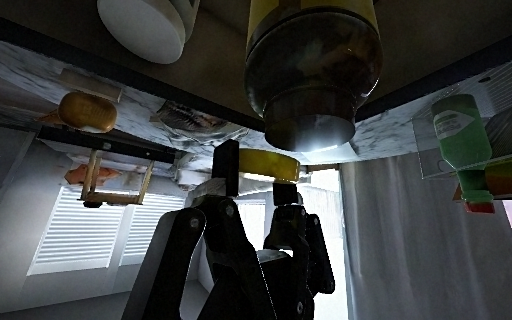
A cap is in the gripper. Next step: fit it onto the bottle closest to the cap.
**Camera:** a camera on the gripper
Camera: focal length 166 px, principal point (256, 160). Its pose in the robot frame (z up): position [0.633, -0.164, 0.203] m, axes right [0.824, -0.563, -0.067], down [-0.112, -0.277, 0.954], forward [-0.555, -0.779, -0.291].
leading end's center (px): (262, 159)
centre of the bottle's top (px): (306, 138)
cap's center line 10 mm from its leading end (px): (260, 171)
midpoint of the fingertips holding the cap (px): (258, 150)
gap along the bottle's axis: 4 mm
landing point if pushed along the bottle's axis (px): (263, 153)
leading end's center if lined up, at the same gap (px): (306, 145)
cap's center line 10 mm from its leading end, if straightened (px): (262, 171)

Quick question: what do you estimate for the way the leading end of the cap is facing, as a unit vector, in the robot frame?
[0.14, 0.03, -0.99]

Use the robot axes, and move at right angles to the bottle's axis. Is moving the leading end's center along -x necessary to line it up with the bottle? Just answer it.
no

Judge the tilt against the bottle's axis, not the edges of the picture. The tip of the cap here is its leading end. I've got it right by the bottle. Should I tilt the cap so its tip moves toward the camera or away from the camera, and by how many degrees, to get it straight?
Tip away from the camera, 5°

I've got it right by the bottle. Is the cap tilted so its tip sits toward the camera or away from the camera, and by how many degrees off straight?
Tip toward the camera, 5°

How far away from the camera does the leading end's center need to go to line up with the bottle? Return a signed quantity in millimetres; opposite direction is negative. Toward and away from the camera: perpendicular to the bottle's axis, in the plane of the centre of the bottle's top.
-29

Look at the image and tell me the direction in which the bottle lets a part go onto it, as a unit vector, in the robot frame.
[0.00, 0.00, -1.00]

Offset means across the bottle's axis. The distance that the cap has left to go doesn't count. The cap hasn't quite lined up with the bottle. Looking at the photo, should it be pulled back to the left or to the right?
It should be pulled back to the right.

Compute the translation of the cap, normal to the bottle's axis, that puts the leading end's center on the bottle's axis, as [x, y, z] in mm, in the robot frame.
[38.5, 12.9, 0.0]
